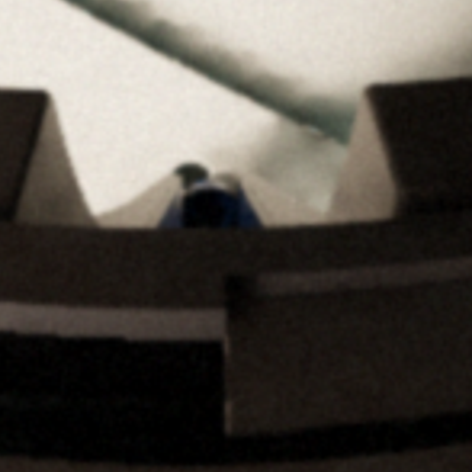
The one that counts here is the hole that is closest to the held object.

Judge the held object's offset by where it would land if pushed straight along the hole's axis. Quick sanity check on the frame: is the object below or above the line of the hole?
Below
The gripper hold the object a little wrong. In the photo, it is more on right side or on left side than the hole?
Right side
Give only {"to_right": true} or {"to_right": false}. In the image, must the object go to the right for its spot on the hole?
{"to_right": false}
